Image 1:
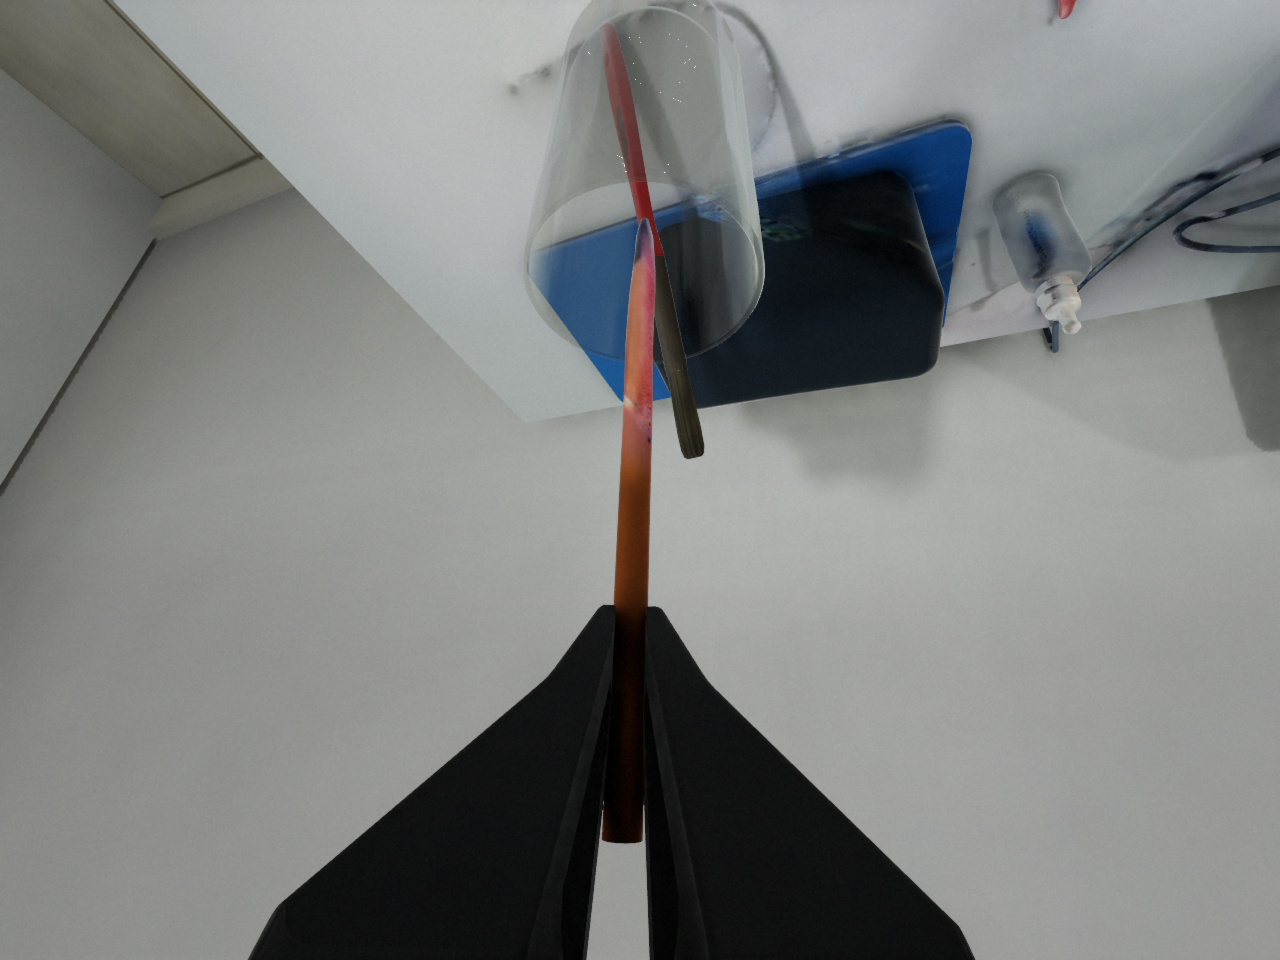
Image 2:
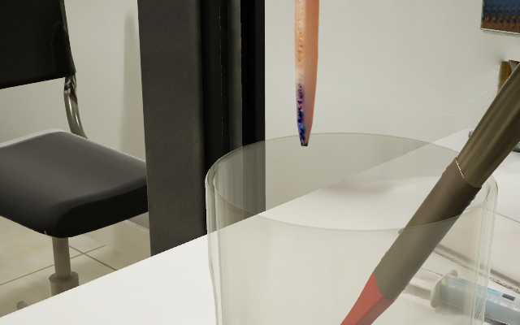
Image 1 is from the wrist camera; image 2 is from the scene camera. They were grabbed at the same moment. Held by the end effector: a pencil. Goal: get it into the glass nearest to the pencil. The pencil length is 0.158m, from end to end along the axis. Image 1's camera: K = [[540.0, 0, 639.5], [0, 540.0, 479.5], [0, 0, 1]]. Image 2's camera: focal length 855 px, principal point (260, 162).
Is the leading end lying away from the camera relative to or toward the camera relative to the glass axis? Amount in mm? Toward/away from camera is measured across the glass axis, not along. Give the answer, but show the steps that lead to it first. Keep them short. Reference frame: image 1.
Image 1: leading end at (644, 219), glass at (642, 288)
Image 2: leading end at (304, 146), glass at (349, 174)
Let g be the gap along the axis, d the offset away from image 1's camera, and s the offset to the right in image 1
s ≈ -0.2 mm
In image 1 it looks -19.7 mm out along the axis: 0.7 g + 0.72 d = -19.7
In image 2 it looks 8.4 mm out along the axis: 0.94 g - 0.29 d + 0.18 s = 8.4
Solving: g = 0.4 mm, d = -27.8 mm
Answer: 27.8 mm toward

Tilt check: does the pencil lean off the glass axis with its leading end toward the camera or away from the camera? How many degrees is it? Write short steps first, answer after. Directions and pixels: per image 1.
If it were straight, the pencil would be seen about 38° from end-on
It's seen about 39° from end-on
Its back end leans 39 - 38 = 1° away from the camera, so its leading end points toward the camera
Answer: 1° toward

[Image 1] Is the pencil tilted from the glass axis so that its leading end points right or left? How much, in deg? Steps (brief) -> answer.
Leading end at (644, 219)
50 mm back along its center line: (639, 353)
If it were straight, that would be at (639, 350)
The difference has a component of 0.2 px left
At about 3.82 px/mm, that's 0.2 / 3.82 = 0.1 mm
Its back end leans asin(0.1 / 50) = 0° that way
Answer: 0°

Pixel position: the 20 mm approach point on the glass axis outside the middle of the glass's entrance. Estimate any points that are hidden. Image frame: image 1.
(641, 333)

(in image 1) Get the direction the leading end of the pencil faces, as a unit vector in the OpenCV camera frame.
[0.03, -0.91, 0.42]

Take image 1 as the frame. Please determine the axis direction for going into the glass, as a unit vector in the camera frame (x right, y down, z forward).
[0.03, -0.89, 0.45]

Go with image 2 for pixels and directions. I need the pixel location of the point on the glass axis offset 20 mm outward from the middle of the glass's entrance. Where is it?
(351, 107)

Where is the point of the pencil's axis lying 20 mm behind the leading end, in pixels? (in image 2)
(305, 85)

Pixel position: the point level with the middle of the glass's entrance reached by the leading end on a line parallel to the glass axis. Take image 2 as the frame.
(304, 147)

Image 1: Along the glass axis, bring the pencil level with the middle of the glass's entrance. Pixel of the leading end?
(644, 218)

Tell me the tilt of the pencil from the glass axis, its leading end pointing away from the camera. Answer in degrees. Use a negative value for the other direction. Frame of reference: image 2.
+1

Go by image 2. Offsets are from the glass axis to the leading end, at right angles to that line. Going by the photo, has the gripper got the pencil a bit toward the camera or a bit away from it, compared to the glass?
A bit away from the camera, 24.0 mm.
